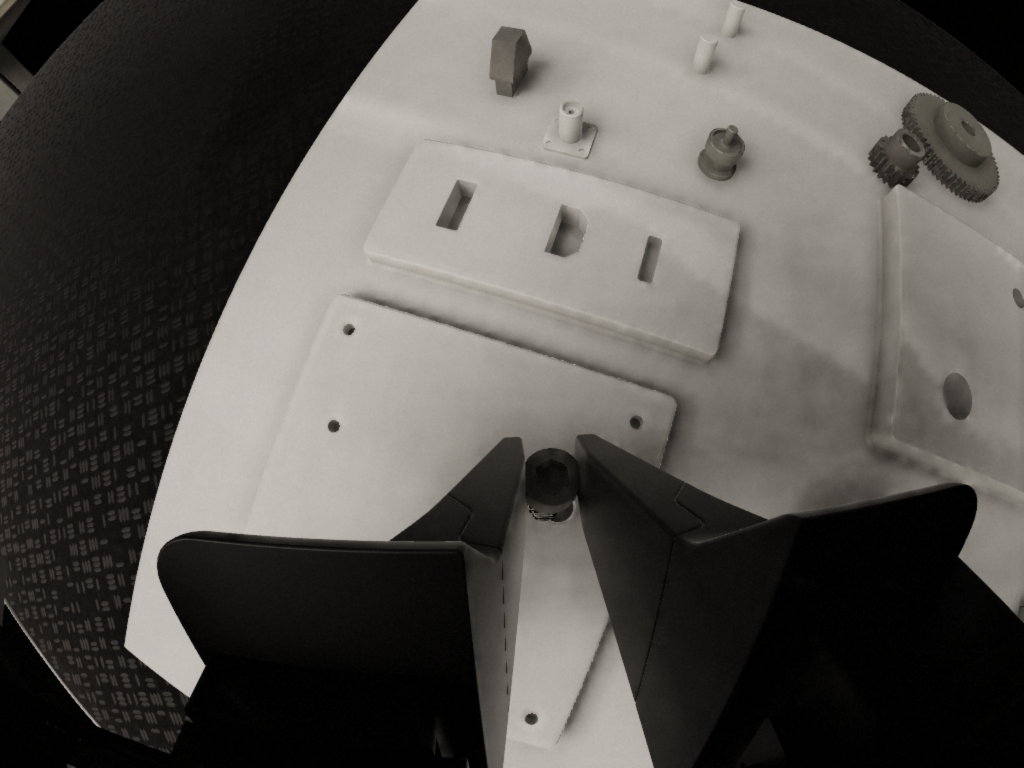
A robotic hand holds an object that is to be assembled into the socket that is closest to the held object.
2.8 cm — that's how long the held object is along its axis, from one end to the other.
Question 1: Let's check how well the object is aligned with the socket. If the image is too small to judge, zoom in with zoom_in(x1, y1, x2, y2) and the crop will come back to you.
zoom_in(490, 440, 590, 540)
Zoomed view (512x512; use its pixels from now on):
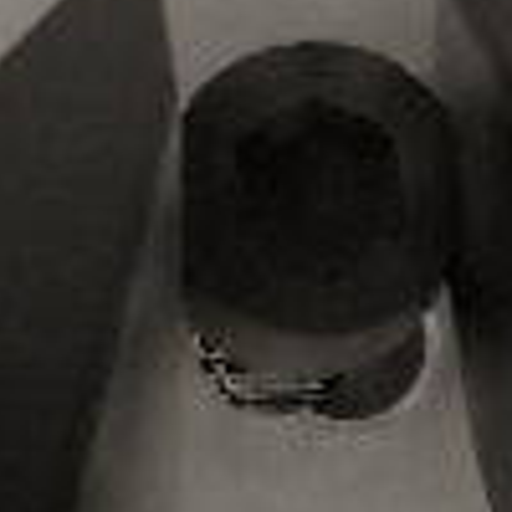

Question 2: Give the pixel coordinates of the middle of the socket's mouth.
[354, 346]

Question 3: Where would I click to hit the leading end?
[270, 337]

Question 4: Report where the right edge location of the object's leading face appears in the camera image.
[351, 338]

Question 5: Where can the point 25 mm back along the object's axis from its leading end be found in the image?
[311, 206]

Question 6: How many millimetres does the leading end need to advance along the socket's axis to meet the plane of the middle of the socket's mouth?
Hard to tell from nearly end-on: probably 0 to 9 mm. A look from the side would help.

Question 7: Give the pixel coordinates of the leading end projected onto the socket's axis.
[357, 348]

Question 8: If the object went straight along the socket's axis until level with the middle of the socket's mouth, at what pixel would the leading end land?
[270, 336]

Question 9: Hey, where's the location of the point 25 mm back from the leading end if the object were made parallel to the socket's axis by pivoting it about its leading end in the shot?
[272, 349]

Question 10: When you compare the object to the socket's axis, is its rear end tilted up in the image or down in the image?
Up

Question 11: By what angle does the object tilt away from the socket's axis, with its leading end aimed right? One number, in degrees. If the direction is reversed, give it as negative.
-4

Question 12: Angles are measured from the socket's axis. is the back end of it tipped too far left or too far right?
right

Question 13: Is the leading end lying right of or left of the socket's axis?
Left

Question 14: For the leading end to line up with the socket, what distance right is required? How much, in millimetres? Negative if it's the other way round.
+4.4

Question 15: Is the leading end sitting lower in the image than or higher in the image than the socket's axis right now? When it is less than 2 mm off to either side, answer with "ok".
ok

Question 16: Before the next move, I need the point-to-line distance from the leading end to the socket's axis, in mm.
4.5 mm
